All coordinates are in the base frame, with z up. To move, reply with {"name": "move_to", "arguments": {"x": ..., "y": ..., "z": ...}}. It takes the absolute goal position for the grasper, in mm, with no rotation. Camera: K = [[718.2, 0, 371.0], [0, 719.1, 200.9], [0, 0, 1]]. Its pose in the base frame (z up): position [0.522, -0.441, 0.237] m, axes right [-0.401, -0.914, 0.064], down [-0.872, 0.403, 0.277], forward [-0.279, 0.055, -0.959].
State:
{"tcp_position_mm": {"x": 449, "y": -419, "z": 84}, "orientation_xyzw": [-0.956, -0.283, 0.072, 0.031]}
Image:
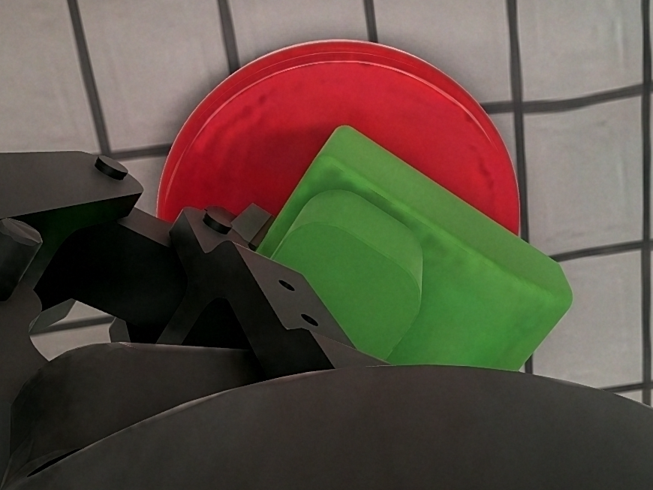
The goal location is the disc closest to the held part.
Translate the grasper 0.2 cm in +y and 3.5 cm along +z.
{"name": "move_to", "arguments": {"x": 449, "y": -417, "z": 119}}

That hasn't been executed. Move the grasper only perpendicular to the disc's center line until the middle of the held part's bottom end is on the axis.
{"name": "move_to", "arguments": {"x": 465, "y": -416, "z": 84}}
